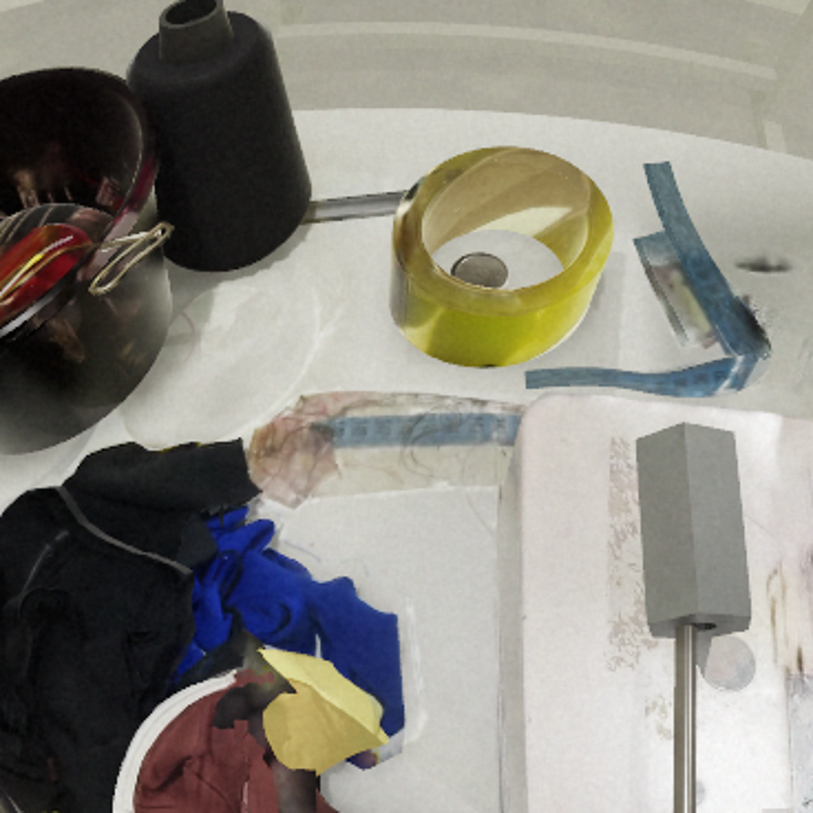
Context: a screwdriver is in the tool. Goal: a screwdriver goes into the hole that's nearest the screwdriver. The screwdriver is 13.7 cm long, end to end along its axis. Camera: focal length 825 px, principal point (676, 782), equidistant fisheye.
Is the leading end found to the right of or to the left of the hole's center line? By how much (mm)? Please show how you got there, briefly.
Leading end at (686, 627), hole at (699, 627)
Gap along the axis ≈ 0.5 mm
Pushed straight in, it lands at (685, 624)
Its miss has a component of 13.9 px left
Scale that way ≈ 4.73 px/mm
Offset = 13.9 / 4.73 = 2.9 mm
Final answer: 2.9 mm left

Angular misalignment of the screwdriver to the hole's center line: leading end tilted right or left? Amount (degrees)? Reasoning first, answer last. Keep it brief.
Leading end at (686, 627)
30 mm back along its center line: (686, 768)
If it were straight, that would be at (696, 769)
The difference has a component of 9.3 px left
At about 4.92 px/mm, that's 9.3 / 4.92 = 1.9 mm
Its tail end leans asin(1.9 / 30) = 4° that way, so its leading end points right
Final answer: 4 deg right

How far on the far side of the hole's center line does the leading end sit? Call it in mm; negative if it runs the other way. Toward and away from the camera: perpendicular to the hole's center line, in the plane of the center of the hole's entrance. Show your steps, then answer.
Leading end at (686, 627), hole at (699, 627)
Gap along the axis ≈ 0.5 mm
Pushed straight in, it lands at (685, 624)
Its miss has a component of 3.2 px to the near side
Scale that way ≈ 1.12 px/mm
Offset = 3.2 / 1.12 = 2.9 mm
Final answer: -2.9
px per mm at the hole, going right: 4.7
